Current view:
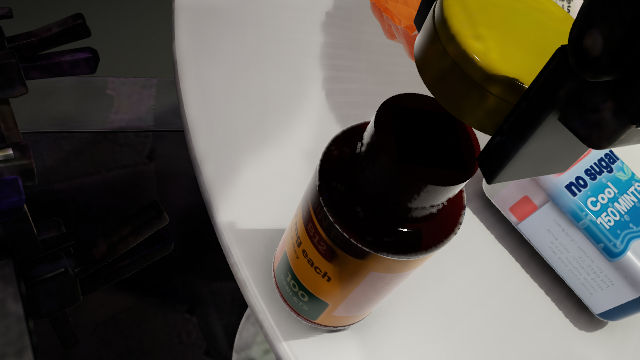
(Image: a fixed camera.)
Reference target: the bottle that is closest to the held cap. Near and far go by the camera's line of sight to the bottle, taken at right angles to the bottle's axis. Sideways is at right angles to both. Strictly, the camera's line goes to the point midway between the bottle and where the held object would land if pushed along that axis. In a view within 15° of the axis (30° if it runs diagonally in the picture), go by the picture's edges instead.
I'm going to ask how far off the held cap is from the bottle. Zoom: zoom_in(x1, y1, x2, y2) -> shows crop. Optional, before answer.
zoom_in(270, 0, 620, 350)
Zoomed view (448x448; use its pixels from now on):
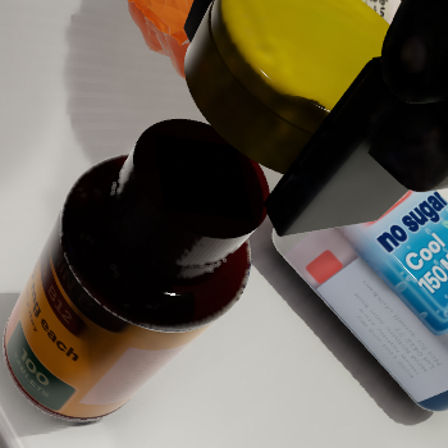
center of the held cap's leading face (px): (279,97)
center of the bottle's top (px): (202,175)
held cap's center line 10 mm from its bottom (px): (310,58)
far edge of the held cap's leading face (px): (312,52)
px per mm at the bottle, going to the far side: 3.2
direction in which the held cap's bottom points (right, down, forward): [-0.29, 0.53, 0.80]
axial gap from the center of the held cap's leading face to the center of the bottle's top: 24.7 mm
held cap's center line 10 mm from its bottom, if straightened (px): (309,58)
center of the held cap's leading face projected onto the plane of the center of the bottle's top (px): (219,174)
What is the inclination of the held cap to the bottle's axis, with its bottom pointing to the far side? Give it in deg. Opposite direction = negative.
-1
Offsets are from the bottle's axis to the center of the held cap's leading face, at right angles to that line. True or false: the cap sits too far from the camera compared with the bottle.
True
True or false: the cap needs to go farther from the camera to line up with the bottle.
False
